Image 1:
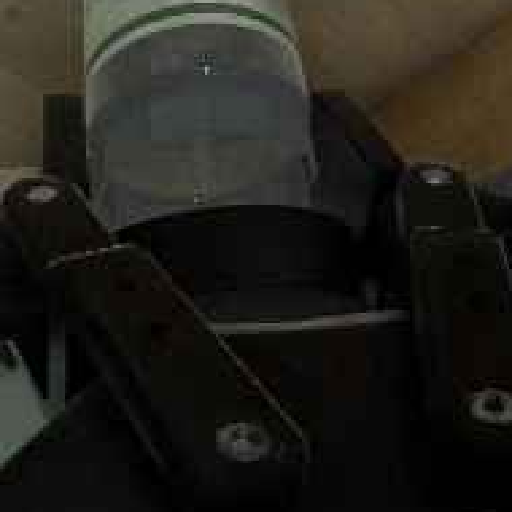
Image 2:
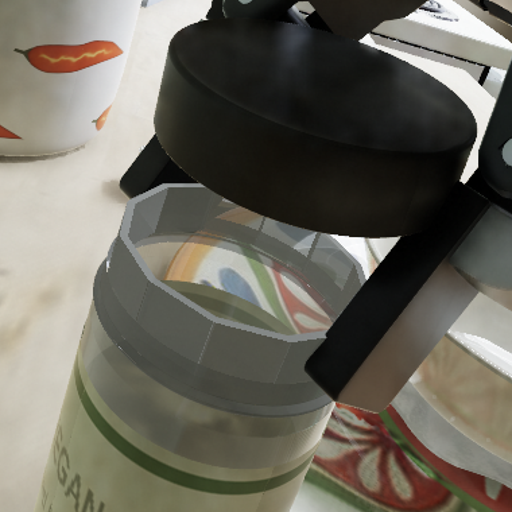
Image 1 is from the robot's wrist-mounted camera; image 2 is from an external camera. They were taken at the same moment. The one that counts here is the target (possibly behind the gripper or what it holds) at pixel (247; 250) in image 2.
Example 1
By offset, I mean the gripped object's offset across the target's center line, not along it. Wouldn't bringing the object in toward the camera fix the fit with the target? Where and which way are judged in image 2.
Yes
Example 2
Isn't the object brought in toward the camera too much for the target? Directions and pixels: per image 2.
No
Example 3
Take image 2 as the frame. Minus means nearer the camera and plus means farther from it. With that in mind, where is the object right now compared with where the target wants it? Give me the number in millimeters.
+5.6 mm
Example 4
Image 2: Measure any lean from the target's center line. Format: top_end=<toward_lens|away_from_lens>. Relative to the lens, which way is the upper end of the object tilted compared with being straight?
top_end=toward_lens
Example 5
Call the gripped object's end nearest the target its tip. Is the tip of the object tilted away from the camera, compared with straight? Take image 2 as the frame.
Yes
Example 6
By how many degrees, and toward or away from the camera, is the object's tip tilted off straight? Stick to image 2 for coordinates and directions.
4 degrees, away from the camera.
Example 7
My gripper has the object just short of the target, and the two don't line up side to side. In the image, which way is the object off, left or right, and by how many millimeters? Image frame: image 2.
Right, 2.3 mm
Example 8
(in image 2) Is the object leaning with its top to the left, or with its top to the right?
Top to the left
